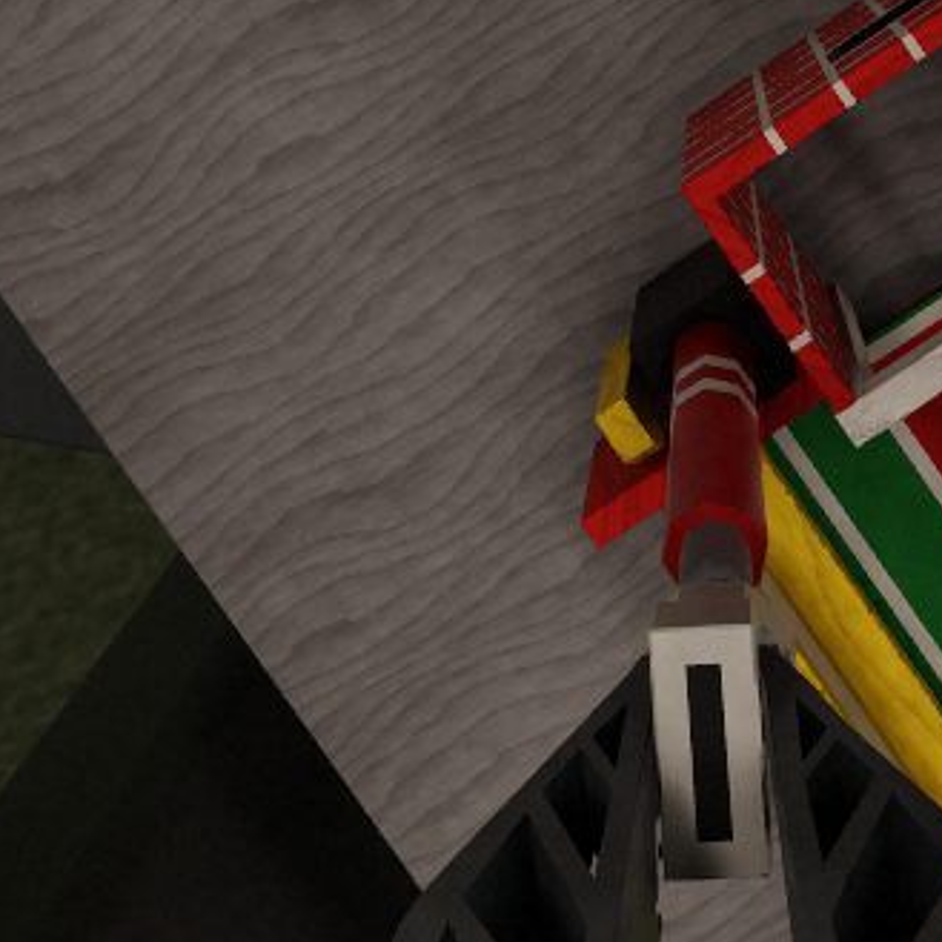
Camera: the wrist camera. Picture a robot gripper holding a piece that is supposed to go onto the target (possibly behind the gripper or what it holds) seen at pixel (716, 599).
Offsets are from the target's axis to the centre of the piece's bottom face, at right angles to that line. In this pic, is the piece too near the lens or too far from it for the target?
Too far

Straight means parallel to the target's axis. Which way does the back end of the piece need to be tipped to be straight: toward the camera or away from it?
The back end needs to be tipped away from the camera.

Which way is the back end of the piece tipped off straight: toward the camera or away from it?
The back end is tipped toward the camera.
